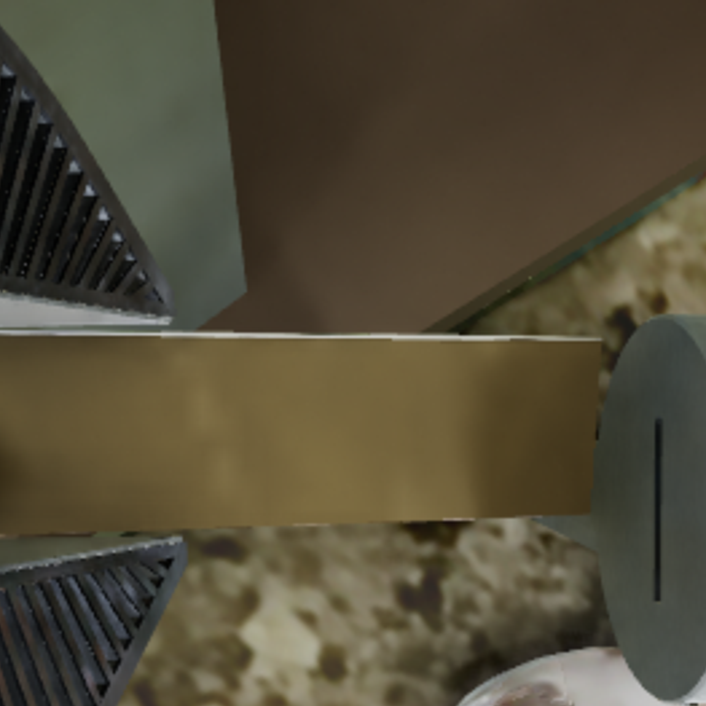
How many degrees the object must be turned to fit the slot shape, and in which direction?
12° counterclockwise
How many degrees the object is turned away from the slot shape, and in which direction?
12° clockwise
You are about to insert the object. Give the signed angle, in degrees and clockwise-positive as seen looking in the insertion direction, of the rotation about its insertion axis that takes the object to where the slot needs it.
-12°
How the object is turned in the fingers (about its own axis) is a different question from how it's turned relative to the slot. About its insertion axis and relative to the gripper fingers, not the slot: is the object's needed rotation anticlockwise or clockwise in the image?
anticlockwise
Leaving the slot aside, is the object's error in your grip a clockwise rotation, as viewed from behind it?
Yes
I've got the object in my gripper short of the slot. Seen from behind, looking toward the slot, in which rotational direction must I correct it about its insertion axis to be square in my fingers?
Counter-clockwise
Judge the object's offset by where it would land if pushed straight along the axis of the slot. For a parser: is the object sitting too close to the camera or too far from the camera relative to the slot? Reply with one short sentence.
It is too close to the camera.
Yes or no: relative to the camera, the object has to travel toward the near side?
No
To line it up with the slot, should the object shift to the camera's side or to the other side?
the other side
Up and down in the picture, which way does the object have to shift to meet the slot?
Down
